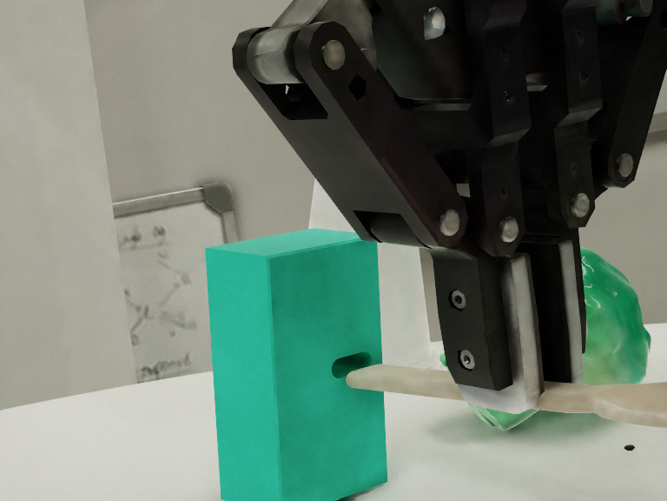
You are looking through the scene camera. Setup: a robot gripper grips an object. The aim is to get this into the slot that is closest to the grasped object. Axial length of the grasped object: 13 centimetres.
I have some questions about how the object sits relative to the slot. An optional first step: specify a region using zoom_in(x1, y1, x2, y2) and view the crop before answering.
zoom_in(300, 300, 480, 480)
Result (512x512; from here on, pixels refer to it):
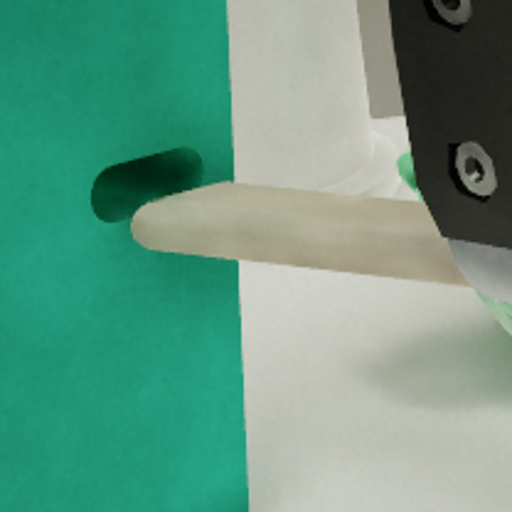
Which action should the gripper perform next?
Tilt the object's tail end 4.5 deg toward the bottom of the picture and 3.7 deg to the far side, pivoting on its leading end. Shift the object 2 mm toward the top of the picture and 3 mm to the near side. Then push it straight in.
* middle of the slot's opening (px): (147, 184)
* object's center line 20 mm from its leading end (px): (327, 228)
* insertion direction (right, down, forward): [-0.68, -0.09, 0.73]
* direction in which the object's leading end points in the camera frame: [-0.65, 0.00, 0.76]
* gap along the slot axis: 2 mm
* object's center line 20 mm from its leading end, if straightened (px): (334, 247)
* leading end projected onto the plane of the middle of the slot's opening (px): (166, 211)
